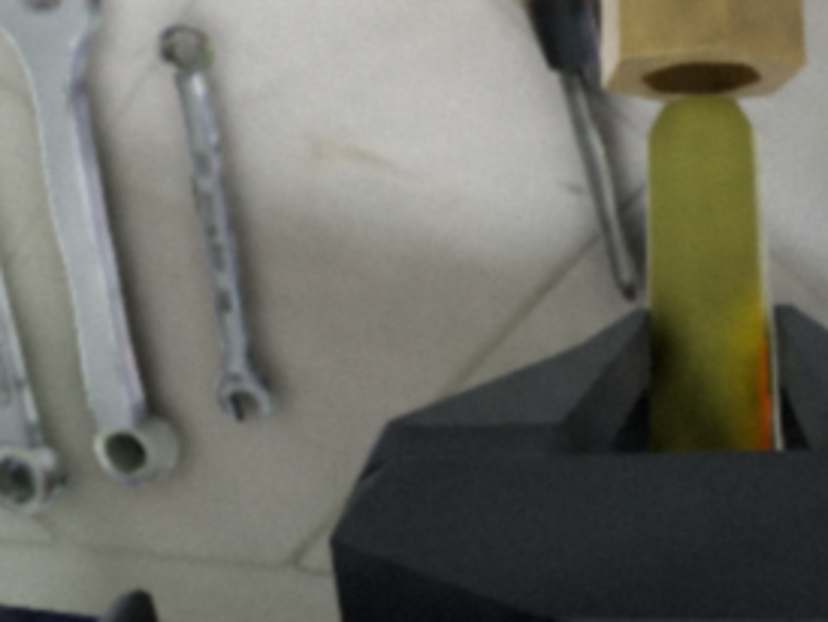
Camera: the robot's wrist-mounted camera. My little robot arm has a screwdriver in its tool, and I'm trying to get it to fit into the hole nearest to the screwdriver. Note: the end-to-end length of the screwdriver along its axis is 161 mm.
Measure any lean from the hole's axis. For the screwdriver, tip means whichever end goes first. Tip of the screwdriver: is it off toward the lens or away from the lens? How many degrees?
Away from the lens, 4.7°
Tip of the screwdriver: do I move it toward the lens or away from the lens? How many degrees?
Toward the lens, 4.7°
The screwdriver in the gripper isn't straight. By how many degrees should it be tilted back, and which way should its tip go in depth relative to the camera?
4.7°, tip toward the camera
